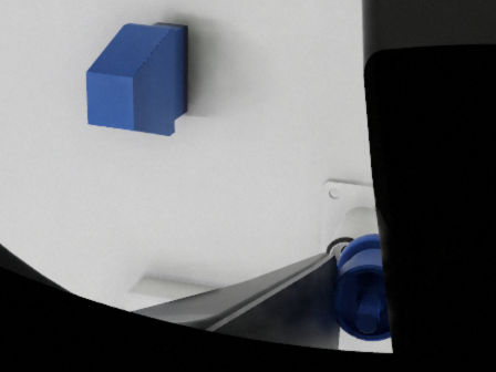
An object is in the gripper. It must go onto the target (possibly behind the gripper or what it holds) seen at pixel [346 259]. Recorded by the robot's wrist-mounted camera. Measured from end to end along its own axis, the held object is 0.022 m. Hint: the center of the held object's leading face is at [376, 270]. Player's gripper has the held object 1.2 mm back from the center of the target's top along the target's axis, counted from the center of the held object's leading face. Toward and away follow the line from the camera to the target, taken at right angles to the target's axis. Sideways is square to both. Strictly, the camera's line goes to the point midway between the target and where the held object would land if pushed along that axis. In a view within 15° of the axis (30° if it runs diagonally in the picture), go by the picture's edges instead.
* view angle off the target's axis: 30 degrees
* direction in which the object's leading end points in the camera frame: [0.10, -0.17, 0.98]
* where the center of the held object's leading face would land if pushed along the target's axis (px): [377, 267]

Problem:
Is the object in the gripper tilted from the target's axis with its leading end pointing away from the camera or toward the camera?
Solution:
away

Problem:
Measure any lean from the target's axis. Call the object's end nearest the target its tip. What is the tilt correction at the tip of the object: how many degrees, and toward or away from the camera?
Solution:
9° toward the camera
